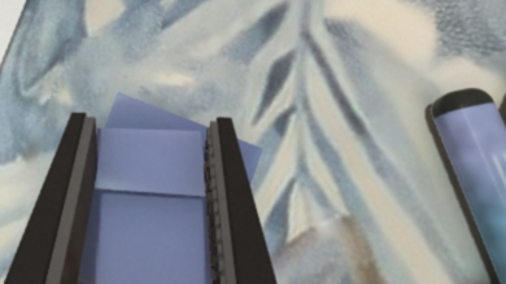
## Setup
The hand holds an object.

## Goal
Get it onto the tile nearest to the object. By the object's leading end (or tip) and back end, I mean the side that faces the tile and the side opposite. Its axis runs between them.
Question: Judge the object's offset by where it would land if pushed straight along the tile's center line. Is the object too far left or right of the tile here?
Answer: left
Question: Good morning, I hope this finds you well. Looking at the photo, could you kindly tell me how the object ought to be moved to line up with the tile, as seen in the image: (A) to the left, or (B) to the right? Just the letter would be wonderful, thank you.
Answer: B
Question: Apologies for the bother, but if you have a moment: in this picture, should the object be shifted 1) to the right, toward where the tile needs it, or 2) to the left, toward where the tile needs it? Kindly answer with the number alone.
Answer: 1
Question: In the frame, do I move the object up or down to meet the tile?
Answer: down
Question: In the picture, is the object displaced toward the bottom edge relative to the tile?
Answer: No
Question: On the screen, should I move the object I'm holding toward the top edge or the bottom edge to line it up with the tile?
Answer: bottom
